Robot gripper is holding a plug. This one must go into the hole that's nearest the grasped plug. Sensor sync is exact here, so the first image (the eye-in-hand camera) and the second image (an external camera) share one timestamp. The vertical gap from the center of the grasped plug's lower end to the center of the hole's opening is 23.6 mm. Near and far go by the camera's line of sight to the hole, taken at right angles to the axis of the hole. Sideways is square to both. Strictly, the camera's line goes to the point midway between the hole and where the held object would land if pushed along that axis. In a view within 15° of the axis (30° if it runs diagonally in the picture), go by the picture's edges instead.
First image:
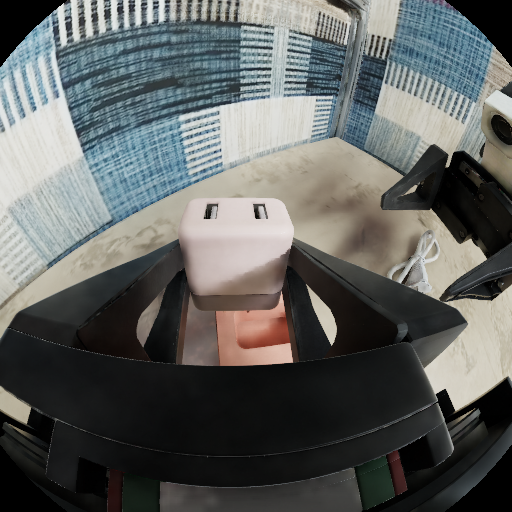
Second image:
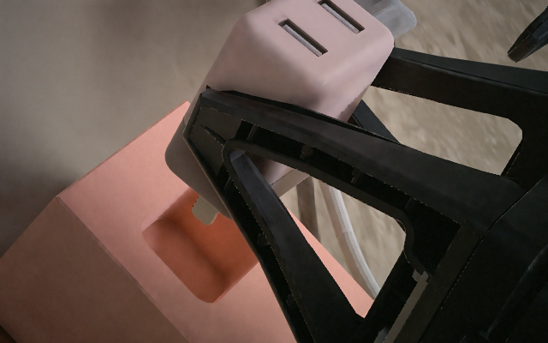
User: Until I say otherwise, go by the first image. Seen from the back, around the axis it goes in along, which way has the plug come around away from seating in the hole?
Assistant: Clockwise

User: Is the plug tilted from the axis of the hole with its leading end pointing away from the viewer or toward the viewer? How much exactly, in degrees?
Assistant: toward, 12°

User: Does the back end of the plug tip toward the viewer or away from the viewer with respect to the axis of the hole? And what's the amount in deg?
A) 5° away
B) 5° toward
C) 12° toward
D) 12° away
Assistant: D

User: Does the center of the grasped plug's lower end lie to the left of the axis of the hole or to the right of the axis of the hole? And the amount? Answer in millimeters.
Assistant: left, 20.1 mm

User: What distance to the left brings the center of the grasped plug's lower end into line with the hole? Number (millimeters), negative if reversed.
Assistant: -20.1

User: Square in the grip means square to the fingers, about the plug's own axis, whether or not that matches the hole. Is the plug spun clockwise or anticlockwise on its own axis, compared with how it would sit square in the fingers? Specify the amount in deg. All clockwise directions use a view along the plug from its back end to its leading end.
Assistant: anticlockwise, 1°
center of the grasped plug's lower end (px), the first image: [236, 309]
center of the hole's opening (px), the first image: [268, 324]
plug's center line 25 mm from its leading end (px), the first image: [235, 279]
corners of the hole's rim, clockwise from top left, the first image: [232, 308], [295, 301], [304, 340], [237, 350]
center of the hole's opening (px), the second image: [212, 232]
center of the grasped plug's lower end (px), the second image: [213, 210]
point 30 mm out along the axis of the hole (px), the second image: [274, 173]
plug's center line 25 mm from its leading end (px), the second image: [255, 139]
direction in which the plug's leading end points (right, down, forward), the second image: [-0.42, 0.69, 0.58]
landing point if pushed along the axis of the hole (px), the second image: [165, 257]
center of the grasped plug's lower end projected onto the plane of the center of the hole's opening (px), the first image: [237, 323]
